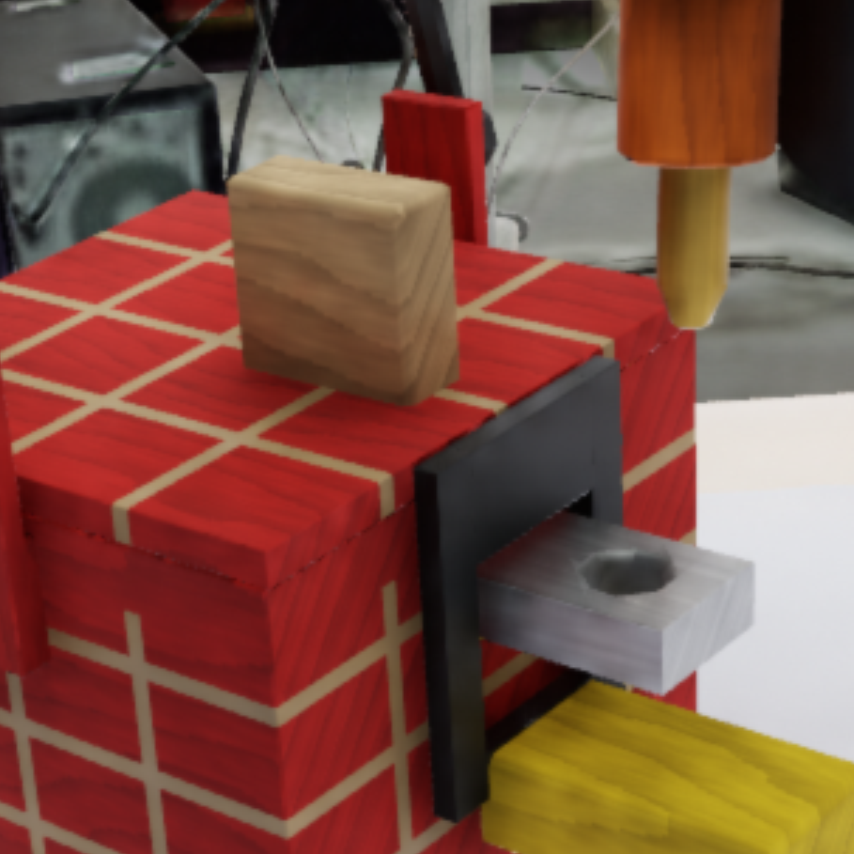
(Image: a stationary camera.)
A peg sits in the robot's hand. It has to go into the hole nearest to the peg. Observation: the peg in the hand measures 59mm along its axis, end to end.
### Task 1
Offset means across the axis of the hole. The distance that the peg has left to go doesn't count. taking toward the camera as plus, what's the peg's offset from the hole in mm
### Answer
-5.0 mm
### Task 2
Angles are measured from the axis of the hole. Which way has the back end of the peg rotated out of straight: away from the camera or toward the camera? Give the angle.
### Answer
Away from the camera, 13°
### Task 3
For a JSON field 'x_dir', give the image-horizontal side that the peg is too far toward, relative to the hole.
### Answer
right
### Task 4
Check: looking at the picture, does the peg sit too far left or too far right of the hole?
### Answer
Too far right
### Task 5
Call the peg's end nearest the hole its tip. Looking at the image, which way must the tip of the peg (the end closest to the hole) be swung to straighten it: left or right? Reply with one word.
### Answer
right
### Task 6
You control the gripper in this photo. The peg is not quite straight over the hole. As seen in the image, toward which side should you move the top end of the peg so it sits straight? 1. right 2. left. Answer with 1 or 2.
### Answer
2
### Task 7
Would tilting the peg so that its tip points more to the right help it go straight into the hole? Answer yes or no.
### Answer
yes
